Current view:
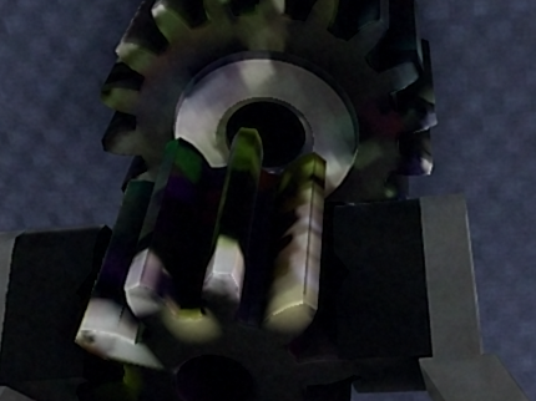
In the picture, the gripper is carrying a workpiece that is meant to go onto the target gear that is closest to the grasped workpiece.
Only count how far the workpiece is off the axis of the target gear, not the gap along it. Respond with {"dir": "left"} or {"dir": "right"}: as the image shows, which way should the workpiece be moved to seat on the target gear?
{"dir": "right"}
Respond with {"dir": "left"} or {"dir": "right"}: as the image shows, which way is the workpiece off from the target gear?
{"dir": "left"}
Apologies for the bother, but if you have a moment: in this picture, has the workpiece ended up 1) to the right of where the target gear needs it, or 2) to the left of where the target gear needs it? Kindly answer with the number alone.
2
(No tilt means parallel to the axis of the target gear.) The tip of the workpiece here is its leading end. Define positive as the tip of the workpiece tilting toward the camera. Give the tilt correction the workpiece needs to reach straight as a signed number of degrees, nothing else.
-4
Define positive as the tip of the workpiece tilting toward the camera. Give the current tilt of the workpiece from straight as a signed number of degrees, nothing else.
4
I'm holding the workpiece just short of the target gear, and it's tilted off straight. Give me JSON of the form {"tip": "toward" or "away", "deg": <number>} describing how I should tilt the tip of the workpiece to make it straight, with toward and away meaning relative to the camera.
{"tip": "away", "deg": 4}
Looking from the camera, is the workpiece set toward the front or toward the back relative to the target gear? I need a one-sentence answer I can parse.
It is set toward the front.
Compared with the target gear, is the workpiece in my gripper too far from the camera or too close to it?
It's too close to the camera.
